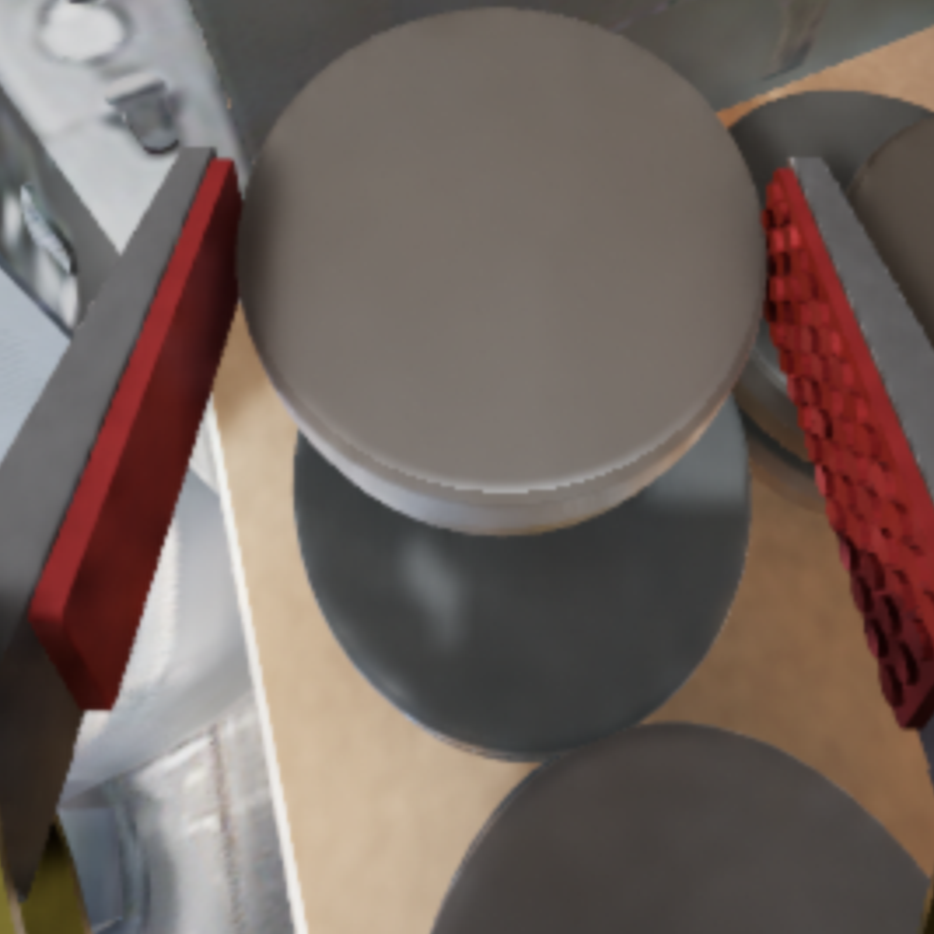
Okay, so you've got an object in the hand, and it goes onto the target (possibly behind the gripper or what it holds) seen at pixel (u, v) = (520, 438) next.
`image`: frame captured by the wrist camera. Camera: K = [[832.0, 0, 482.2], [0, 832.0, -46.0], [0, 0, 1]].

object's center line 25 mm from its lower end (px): (500, 197)
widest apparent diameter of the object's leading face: 454 px
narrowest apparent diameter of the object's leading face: 443 px
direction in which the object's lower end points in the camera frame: [0.00, 0.71, 0.70]
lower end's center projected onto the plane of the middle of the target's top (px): (498, 322)

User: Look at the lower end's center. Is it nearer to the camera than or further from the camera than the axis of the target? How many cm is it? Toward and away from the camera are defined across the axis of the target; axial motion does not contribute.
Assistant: further, 2.0 cm

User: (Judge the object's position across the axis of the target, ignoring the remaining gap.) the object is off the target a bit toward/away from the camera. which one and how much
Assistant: away, 20 mm
